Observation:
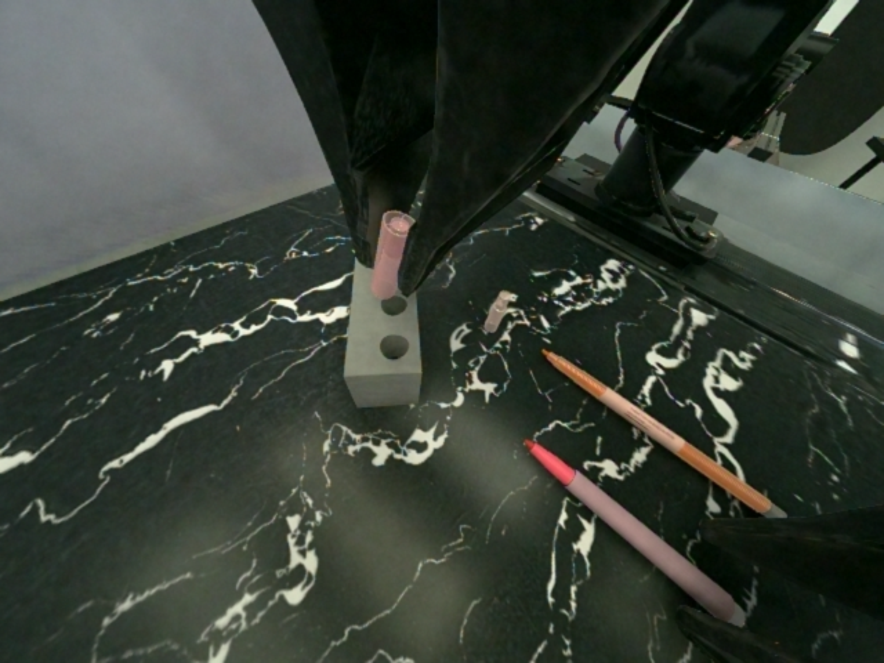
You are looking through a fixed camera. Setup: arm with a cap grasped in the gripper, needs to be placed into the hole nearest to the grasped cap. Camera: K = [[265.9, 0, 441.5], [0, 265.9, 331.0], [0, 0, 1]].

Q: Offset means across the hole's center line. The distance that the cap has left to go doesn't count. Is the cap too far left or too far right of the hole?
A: left

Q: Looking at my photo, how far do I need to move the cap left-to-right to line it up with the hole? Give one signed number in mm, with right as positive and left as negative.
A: +4.6 mm

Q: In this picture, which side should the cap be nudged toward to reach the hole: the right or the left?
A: It should be nudged toward the right.

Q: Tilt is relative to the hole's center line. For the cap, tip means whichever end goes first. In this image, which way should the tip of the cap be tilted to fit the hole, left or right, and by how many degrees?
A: Right, 12 degrees

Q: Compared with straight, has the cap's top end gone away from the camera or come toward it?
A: Toward

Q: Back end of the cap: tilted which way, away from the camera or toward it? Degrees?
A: Toward the camera, 7°

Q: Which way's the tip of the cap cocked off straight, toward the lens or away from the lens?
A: Away

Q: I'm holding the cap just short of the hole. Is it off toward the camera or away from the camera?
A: It's off toward the camera.
